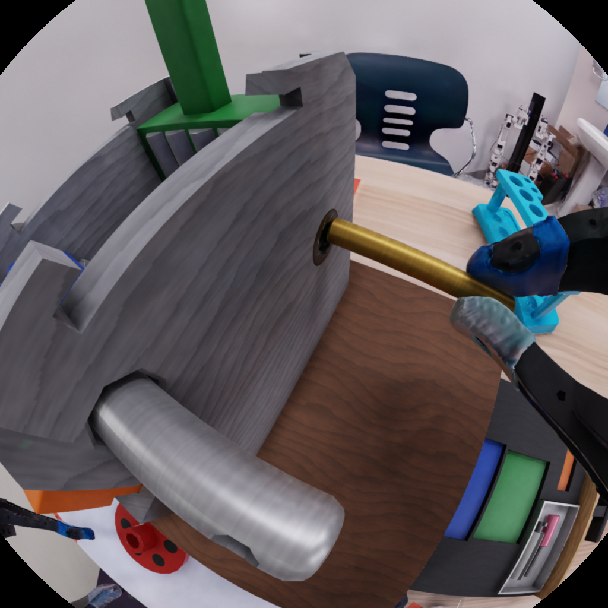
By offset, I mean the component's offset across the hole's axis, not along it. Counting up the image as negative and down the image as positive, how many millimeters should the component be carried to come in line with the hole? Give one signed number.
+3 mm

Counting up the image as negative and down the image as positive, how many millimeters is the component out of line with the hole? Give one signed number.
-3 mm

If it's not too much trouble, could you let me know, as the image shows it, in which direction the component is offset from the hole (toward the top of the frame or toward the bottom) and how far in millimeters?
Toward the top of the frame, 3 mm

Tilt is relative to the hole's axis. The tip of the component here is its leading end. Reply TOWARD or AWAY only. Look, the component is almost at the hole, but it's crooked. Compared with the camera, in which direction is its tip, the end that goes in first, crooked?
TOWARD

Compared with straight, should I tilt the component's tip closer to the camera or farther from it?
Farther from the camera.

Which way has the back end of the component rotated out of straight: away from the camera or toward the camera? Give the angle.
Away from the camera, 3°

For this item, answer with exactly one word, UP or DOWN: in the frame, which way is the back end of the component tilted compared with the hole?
DOWN
